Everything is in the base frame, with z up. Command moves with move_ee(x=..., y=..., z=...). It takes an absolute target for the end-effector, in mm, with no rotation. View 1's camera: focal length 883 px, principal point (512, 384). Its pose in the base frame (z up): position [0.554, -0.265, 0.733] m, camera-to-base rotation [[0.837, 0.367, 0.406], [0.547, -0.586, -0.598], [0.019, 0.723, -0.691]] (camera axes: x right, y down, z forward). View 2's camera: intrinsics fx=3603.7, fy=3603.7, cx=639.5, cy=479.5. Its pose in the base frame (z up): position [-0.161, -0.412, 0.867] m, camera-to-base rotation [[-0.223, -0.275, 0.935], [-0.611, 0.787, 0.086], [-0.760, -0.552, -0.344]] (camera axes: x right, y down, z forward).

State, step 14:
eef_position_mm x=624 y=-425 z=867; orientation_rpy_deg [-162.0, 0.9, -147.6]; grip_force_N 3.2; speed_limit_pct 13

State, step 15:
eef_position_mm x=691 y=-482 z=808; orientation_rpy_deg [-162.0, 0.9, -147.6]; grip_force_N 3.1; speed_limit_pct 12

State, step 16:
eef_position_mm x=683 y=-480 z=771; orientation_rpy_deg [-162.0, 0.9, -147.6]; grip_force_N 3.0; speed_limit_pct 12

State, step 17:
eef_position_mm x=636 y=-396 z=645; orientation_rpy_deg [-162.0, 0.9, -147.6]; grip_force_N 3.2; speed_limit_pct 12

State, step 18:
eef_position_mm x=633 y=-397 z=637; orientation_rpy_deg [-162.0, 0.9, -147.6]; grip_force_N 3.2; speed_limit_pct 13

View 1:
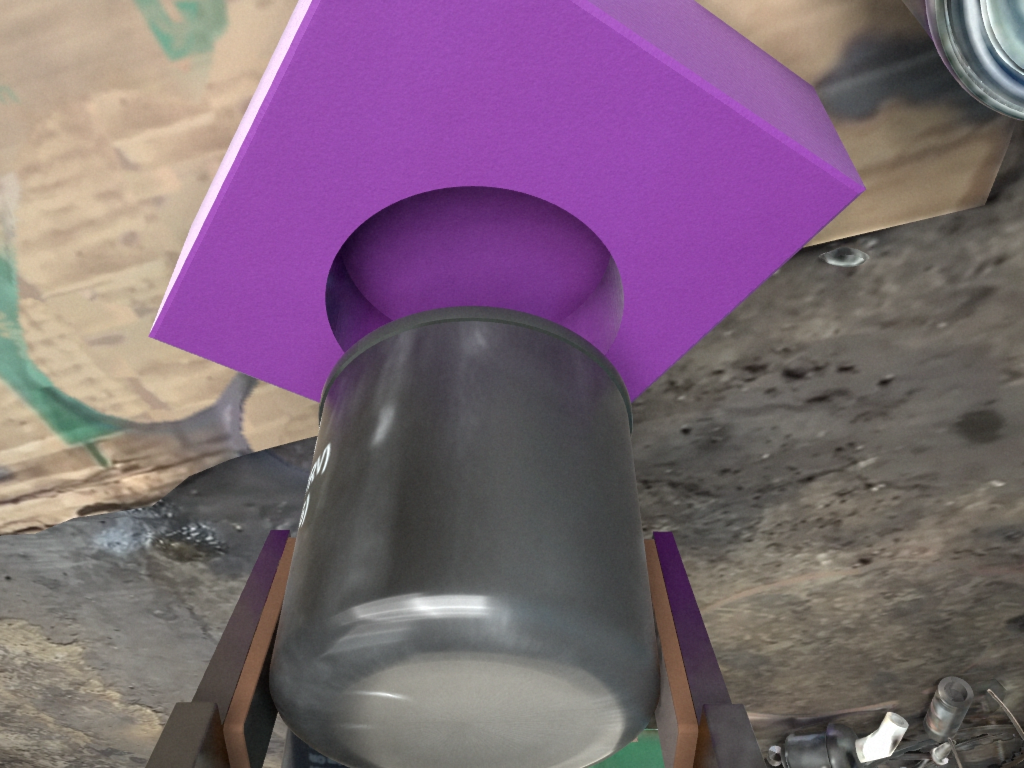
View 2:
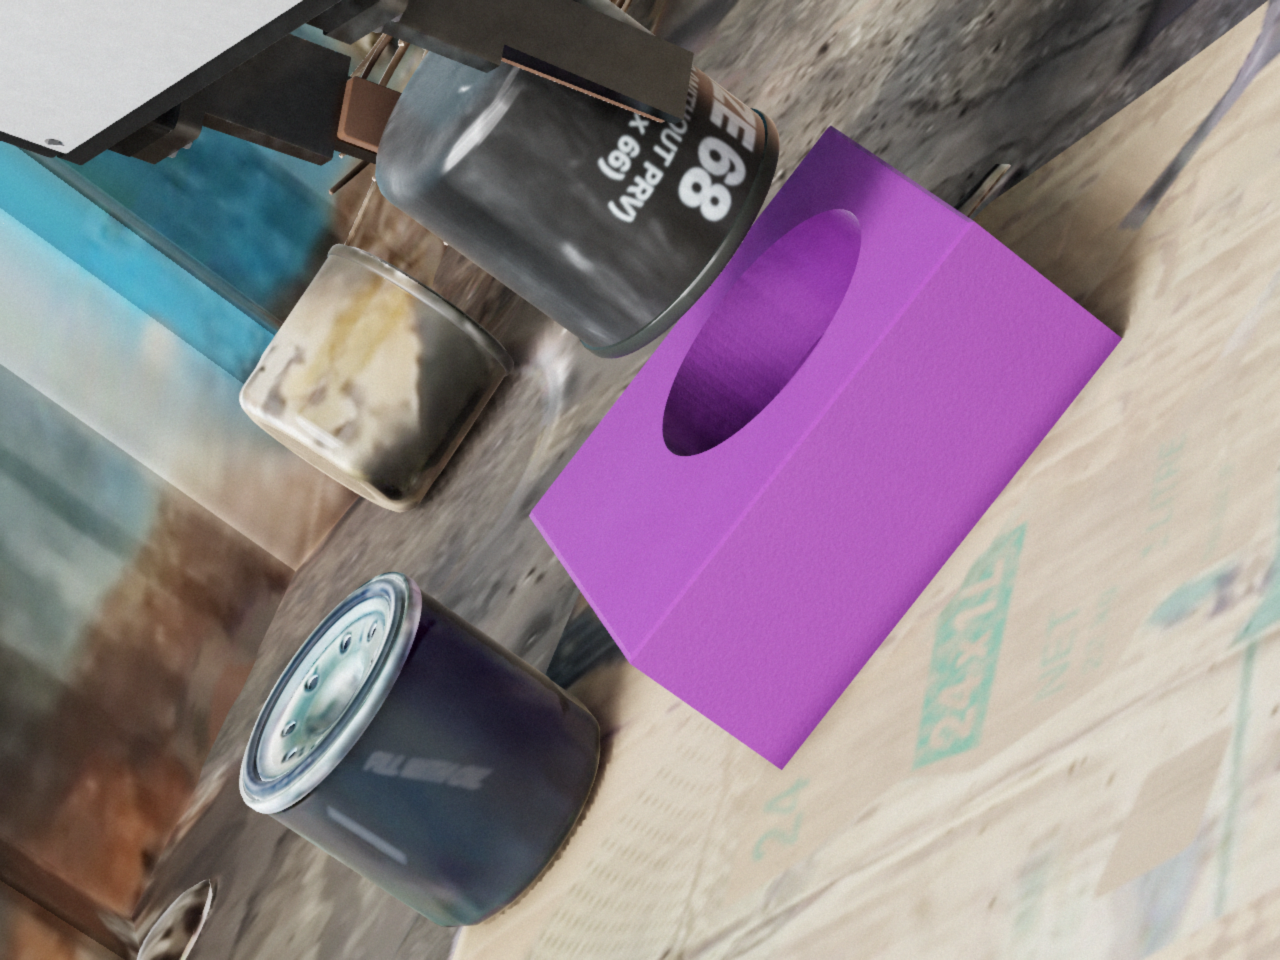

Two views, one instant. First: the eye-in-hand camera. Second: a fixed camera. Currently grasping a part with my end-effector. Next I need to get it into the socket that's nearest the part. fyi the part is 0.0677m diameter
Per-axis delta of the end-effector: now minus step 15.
x=-58 y=85 z=-171

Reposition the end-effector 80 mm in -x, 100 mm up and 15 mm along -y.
move_ee(x=553, y=-412, z=737)

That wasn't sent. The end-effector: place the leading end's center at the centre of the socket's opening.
move_ee(x=628, y=-391, z=611)
